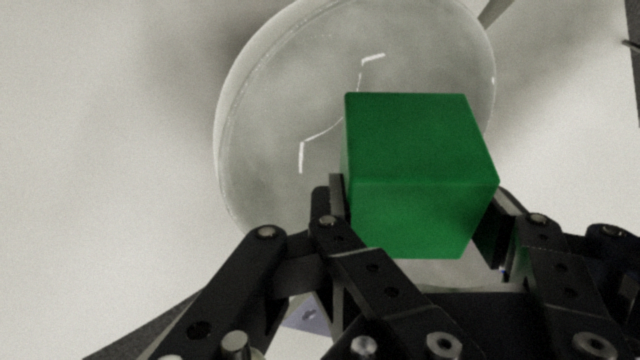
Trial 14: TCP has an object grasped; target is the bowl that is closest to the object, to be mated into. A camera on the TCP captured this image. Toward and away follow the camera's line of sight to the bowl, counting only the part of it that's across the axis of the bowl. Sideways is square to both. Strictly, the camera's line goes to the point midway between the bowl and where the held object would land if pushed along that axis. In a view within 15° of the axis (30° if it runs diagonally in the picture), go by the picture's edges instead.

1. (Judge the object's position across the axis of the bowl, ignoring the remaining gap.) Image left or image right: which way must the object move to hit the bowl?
Image left

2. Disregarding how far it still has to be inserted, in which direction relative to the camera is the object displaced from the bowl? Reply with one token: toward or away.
toward

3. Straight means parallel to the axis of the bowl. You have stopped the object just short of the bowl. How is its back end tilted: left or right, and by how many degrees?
Left, 23°

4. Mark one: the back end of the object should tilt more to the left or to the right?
right
